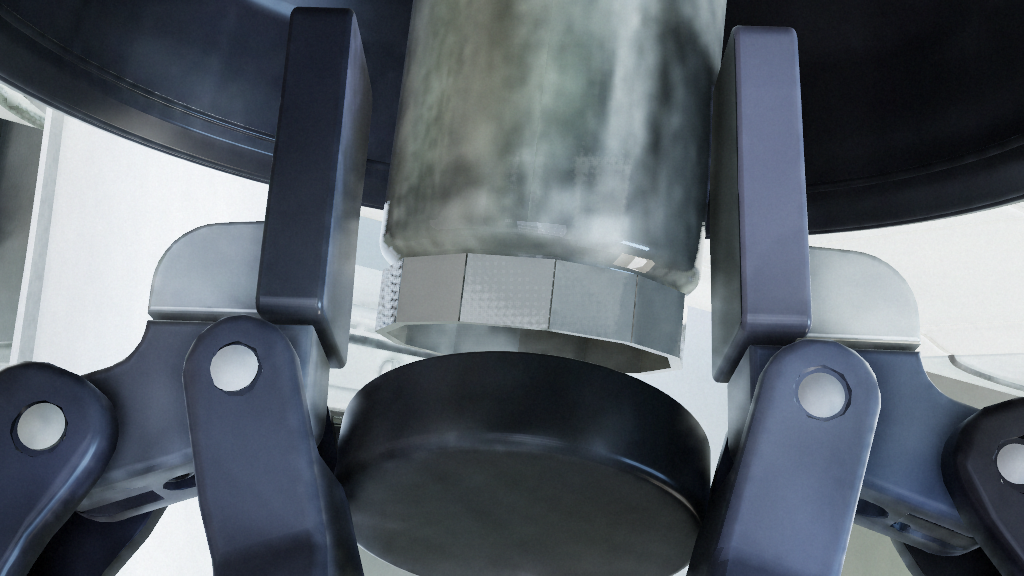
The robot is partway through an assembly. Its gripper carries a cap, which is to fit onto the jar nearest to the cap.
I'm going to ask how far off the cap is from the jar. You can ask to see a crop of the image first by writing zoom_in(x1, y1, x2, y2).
zoom_in(360, 16, 920, 576)
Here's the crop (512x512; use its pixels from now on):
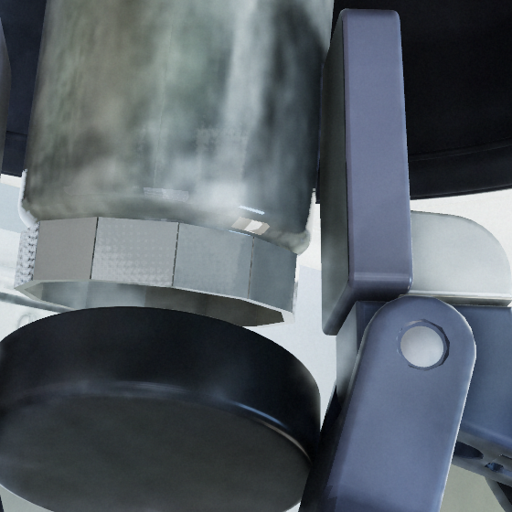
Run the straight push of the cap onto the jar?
No. Tilt the cap's back end 24° further from the camera, pivoting on its leading end. Shift the cap 0.8 mm to the left and 1.9 mm further from the camera. Then slide it straight on.
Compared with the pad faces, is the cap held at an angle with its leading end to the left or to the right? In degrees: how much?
3° right
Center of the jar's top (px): (155, 306)
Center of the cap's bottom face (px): (151, 393)
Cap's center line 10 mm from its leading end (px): (144, 463)
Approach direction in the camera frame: [0.11, -0.98, 0.18]
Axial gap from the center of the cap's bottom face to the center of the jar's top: 12.0 mm
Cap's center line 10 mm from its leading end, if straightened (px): (142, 469)
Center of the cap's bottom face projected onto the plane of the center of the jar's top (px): (160, 304)
